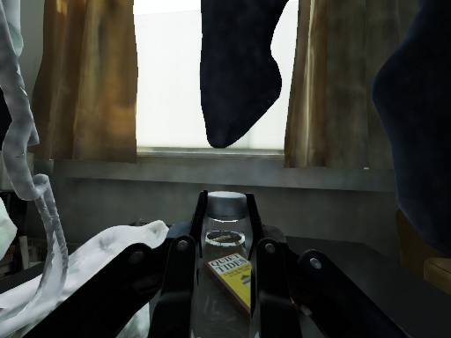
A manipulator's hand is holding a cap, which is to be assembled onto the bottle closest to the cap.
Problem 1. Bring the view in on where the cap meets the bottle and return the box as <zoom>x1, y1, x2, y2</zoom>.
<zoom>180, 170, 280, 270</zoom>
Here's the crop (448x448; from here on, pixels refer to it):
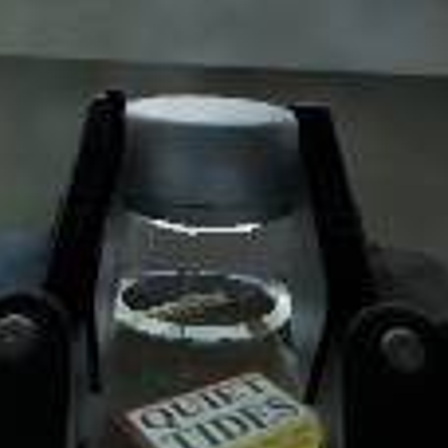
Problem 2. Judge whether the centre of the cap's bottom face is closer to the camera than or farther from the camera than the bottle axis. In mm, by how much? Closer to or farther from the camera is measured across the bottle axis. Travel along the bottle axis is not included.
Closer, 0.2 mm
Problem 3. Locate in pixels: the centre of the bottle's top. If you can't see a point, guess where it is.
(202, 209)
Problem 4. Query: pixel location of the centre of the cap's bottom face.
(206, 197)
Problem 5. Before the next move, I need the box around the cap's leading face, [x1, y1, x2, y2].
[115, 174, 297, 228]
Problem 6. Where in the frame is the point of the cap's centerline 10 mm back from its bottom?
(209, 134)
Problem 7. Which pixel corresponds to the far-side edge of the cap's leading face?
(207, 174)
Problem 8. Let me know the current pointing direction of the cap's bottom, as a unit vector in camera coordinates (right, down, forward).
[-0.05, 1.00, -0.01]
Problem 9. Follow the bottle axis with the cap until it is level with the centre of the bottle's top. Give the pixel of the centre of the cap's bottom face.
(205, 209)
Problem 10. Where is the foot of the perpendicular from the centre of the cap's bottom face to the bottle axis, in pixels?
(202, 197)
